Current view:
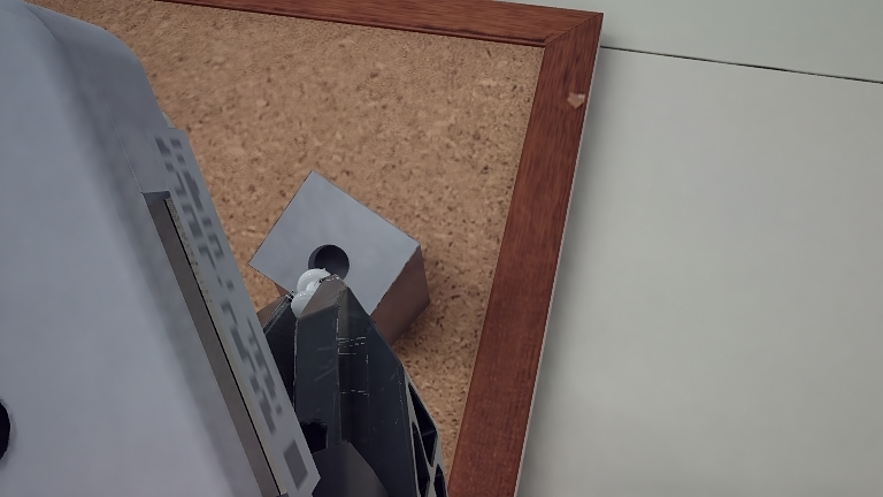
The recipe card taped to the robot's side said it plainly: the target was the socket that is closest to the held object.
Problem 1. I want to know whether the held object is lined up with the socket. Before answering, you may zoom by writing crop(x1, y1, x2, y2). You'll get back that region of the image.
crop(260, 200, 380, 320)
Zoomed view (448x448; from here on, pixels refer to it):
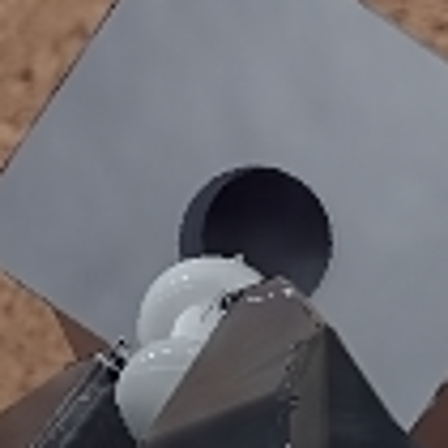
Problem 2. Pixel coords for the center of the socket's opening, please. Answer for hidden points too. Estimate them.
(255, 242)
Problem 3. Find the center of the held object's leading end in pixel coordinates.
(240, 254)
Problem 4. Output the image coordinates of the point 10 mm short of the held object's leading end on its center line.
(217, 315)
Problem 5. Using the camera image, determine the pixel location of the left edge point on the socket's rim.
(178, 242)
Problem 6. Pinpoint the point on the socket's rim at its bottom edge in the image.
(255, 320)
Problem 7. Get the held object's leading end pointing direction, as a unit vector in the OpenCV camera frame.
[0.01, -0.31, 0.95]
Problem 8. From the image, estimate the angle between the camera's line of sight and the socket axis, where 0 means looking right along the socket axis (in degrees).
5°
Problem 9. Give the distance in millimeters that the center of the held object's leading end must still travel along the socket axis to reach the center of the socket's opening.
Hard to tell from nearly end-on: about 18 to 42 mm. A look from the side would settle it.
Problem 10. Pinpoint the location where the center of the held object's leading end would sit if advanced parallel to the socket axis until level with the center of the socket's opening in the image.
(281, 242)
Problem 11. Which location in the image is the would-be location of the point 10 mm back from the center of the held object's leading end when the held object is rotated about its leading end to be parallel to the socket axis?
(223, 259)
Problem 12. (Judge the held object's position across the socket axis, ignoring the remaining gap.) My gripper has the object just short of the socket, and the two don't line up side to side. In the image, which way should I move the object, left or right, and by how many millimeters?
Left, 1.7 mm
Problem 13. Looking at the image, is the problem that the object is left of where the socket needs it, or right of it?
It's right of it.
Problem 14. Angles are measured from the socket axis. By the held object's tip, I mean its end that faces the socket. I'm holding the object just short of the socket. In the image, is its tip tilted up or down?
Up
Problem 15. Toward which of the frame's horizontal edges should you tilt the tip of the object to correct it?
Toward the bottom edge
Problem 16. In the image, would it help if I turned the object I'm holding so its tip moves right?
No
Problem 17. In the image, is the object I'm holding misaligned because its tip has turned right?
Yes
